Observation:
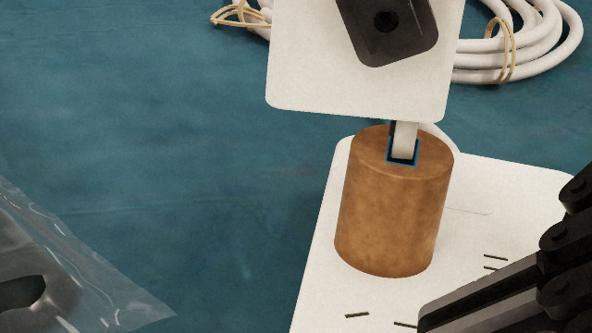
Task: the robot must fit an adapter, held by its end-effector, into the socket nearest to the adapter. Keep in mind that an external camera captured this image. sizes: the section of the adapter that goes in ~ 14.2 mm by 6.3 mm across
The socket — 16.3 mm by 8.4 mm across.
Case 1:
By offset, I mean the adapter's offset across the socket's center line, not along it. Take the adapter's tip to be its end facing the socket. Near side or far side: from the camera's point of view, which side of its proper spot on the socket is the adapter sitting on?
Near side
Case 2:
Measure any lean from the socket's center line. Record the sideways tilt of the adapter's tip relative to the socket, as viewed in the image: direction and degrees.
Right, 2°
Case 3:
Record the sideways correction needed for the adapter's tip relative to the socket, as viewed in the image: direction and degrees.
Left, 2°
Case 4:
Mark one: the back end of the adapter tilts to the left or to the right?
left
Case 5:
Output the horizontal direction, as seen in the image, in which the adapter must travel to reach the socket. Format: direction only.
right
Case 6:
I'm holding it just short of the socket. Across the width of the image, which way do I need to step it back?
To the right.
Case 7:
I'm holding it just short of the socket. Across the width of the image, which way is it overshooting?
To the left.
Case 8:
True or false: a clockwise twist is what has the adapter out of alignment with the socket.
False
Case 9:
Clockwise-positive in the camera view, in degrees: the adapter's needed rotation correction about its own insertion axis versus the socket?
8°
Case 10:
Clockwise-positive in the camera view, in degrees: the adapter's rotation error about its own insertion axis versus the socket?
-8°
